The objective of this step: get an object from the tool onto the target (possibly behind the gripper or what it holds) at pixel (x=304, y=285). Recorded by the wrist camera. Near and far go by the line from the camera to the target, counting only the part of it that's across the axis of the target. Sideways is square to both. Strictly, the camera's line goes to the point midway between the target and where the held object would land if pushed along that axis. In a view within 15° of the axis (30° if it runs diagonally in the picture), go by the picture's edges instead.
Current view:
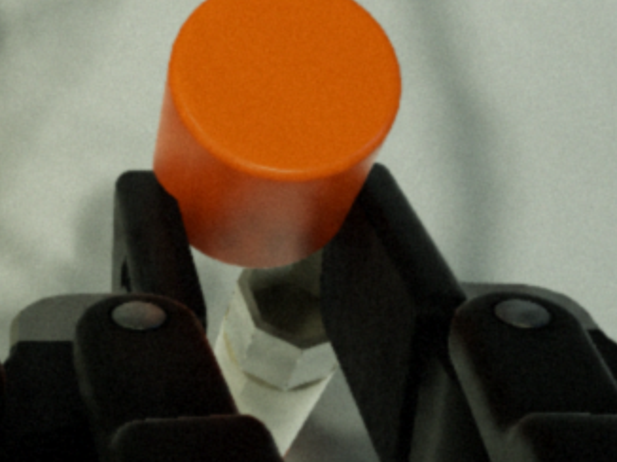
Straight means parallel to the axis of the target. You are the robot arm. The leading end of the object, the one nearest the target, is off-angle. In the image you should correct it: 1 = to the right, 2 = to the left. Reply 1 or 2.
1

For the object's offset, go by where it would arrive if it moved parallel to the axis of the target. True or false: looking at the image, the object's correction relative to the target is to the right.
True

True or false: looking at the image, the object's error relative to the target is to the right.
False
